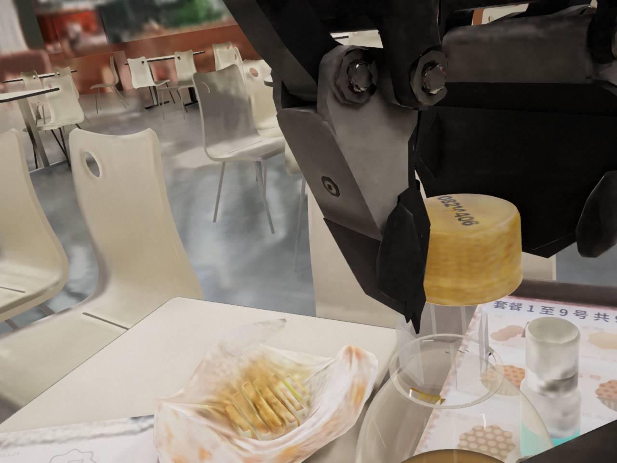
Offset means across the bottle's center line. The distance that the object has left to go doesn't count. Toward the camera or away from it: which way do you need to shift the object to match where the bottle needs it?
Away

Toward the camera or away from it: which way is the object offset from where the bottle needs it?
Toward

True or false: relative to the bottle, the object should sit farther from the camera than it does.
True

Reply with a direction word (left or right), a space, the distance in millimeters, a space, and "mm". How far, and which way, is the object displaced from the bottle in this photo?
right 4.8 mm

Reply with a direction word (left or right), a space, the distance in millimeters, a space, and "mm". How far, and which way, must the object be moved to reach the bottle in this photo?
left 4.8 mm

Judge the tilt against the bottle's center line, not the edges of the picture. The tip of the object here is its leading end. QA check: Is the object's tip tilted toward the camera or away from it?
The tip is tilted 2.9° toward the camera.

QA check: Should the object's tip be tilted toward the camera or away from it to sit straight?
The tip should be tilted 2.9° away from the camera.
